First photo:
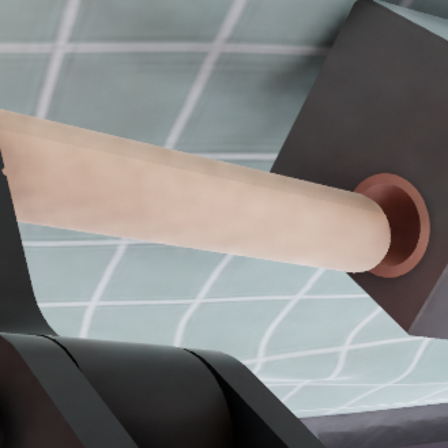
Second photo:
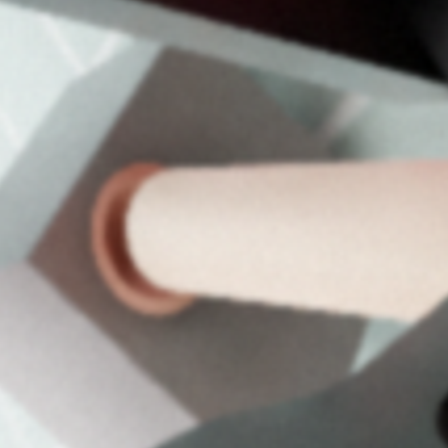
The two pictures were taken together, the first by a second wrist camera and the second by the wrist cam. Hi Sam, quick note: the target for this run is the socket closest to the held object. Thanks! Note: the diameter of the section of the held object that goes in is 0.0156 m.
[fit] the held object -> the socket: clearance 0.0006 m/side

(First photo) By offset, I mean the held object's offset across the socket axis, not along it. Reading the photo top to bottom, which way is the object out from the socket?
Toward the bottom
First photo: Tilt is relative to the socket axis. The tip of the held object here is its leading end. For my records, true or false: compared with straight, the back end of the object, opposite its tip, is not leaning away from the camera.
True
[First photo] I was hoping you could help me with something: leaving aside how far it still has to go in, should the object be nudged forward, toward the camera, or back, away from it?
back
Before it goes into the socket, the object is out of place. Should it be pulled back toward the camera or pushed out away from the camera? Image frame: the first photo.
Pushed out
